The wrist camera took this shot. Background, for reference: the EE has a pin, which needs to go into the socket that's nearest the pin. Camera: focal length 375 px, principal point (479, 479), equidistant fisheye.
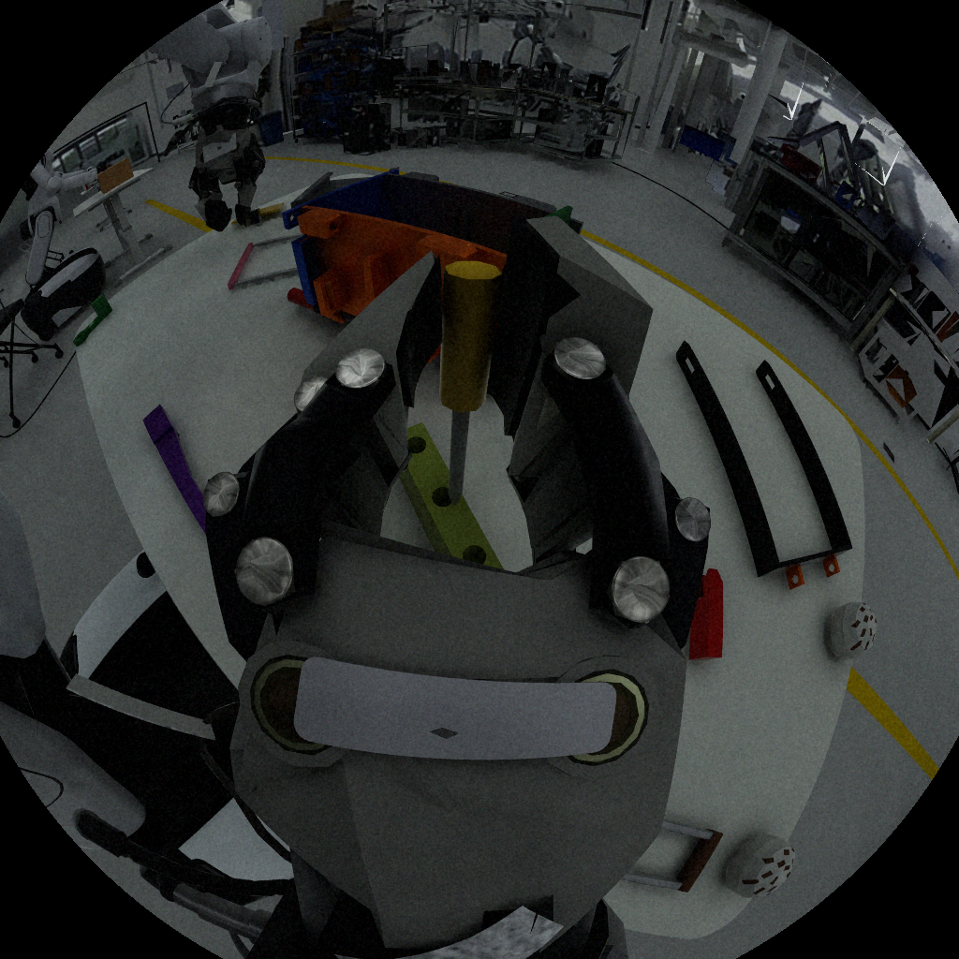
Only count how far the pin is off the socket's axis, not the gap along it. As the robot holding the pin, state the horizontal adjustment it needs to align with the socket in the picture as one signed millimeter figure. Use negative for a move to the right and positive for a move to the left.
+6 mm

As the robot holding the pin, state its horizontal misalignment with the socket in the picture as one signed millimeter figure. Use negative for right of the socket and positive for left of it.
-6 mm

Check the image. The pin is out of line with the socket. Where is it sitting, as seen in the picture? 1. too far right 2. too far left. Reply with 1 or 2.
1

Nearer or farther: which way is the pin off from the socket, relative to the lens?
Nearer

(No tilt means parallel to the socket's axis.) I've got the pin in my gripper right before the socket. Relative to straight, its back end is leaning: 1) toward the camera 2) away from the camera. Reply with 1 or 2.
2
